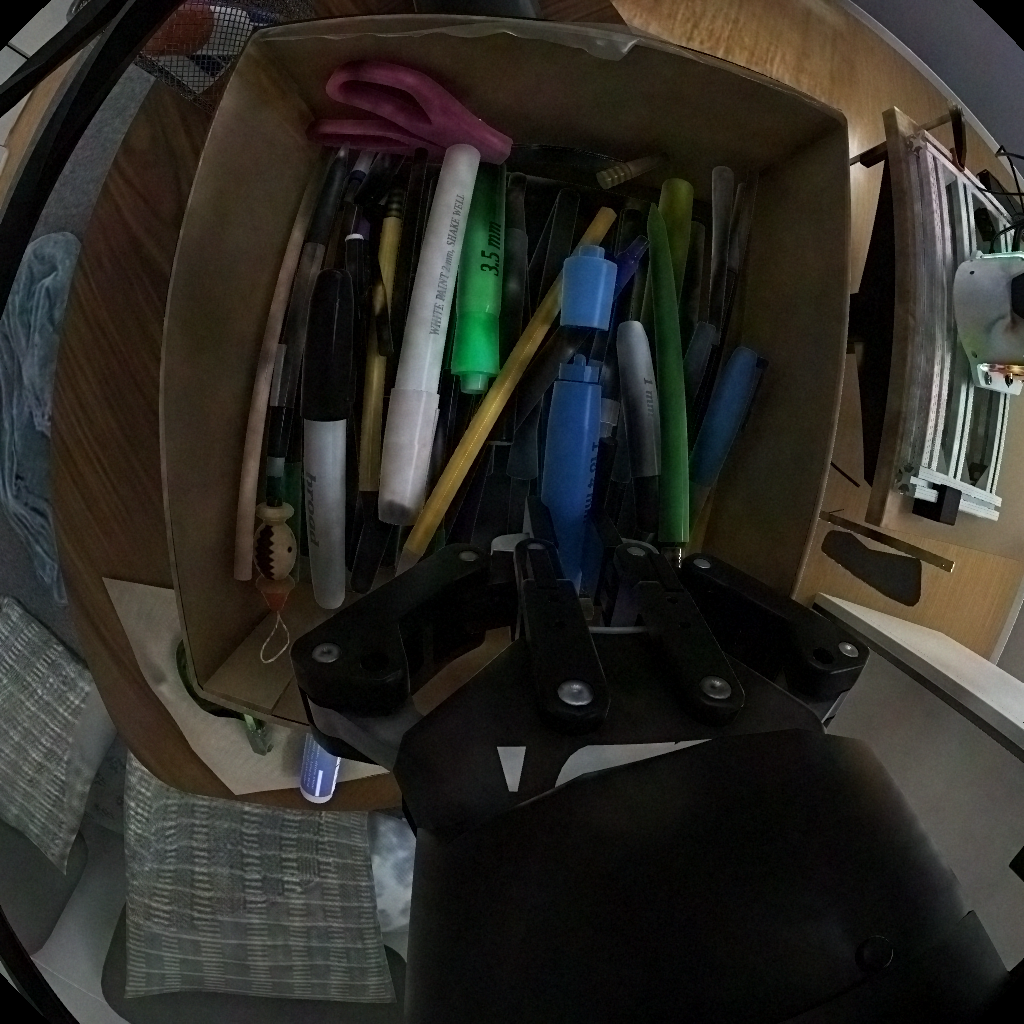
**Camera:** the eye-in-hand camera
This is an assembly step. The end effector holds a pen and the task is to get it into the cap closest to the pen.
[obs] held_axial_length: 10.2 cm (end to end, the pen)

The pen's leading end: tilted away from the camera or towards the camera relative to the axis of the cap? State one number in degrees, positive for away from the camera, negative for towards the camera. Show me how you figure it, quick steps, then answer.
Leading end at (580, 354)
50 mm back along its center line: (566, 499)
If it were straight, that would be at (563, 498)
The difference has a component of 0.6 px towards the camera
At about 0.84 px/mm, that's 0.6 / 0.84 = 0.7 mm
Its back end leans asin(0.7 / 50) = 1° that way, so its leading end points away from the camera
Answer: 1
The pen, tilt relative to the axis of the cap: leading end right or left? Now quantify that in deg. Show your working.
Leading end at (580, 354)
50 mm back along its center line: (566, 499)
If it were straight, that would be at (563, 498)
The difference has a component of 3.1 px right
At about 2.87 px/mm, that's 3.1 / 2.87 = 1.1 mm
Its back end leans asin(1.1 / 50) = 1° that way, so its leading end points left
Answer: 1° left
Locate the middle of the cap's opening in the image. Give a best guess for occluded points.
(584, 327)
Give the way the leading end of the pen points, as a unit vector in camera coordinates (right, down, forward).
[0.07, -0.95, -0.32]
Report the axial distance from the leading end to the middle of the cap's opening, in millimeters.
9.0
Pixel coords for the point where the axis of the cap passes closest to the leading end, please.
(581, 354)
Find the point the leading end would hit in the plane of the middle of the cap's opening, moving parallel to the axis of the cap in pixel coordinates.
(583, 327)
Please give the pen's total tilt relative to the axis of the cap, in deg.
1
